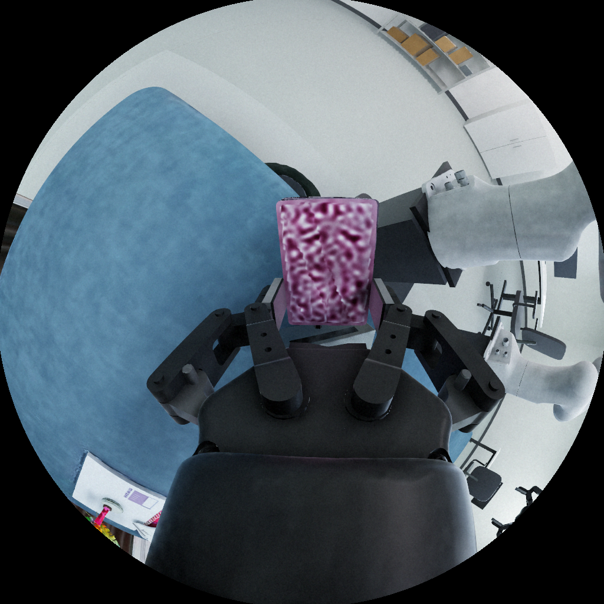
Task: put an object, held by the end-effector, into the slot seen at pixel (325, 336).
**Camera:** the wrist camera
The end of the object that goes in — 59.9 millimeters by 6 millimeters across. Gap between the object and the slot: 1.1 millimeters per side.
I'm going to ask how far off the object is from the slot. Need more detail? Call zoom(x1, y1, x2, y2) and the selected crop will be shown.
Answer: zoom(190, 120, 430, 360)
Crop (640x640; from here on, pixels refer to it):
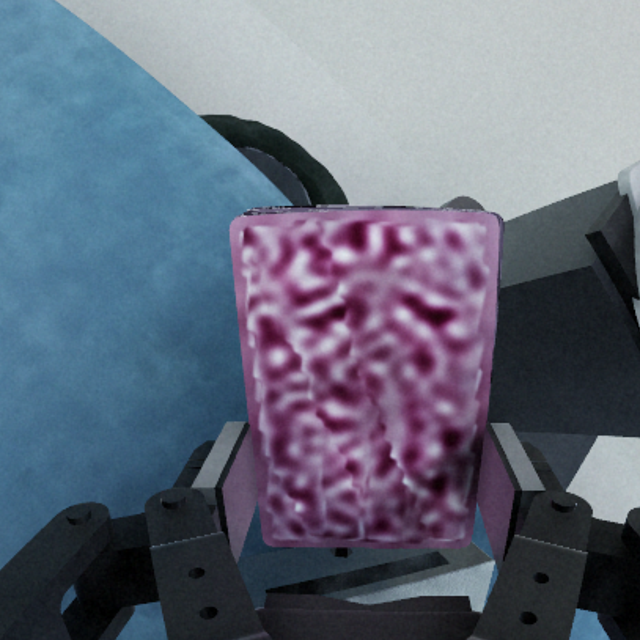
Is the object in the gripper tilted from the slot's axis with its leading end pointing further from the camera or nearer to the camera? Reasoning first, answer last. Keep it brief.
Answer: If it were straight, the object would be seen about 58° from end-on
It's seen about 52° from end-on
Its tail end leans 58 - 52 = 6° nearer to the camera, so its leading end points further from the camera
Answer: further
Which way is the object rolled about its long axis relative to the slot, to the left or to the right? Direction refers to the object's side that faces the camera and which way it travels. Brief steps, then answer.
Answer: Across its leading end, its midline runs from (266, 540) to (465, 543)
Matched to the slot, that would run from (271, 570) to (449, 516)
So it's rolled about 28° to the left
Answer: left
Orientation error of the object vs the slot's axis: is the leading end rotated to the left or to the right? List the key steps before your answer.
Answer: Leading end at (366, 542)
50 mm back along its center line: (369, 377)
If it were straight, that would be at (382, 371)
The difference has a component of 11.7 px to the left
At about 4.06 px/mm, that's 11.7 / 4.06 = 2.9 mm
Its tail end leans asin(2.9 / 50) = 3° that way, so its leading end points to the right
Answer: right
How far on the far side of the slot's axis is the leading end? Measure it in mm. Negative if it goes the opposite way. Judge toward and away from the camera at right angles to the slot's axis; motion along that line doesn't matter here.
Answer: -5.5
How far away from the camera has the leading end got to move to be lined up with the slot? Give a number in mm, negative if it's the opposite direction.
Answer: 5.5
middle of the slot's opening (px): (362, 576)
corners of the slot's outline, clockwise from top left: (263, 589), (437, 550), (450, 563), (272, 606)
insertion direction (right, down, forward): [-0.03, 0.90, 0.44]
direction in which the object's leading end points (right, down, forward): [0.05, 0.85, 0.53]
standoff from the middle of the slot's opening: 16.0 mm
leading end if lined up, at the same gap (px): (367, 532)
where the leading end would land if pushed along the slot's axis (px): (361, 587)
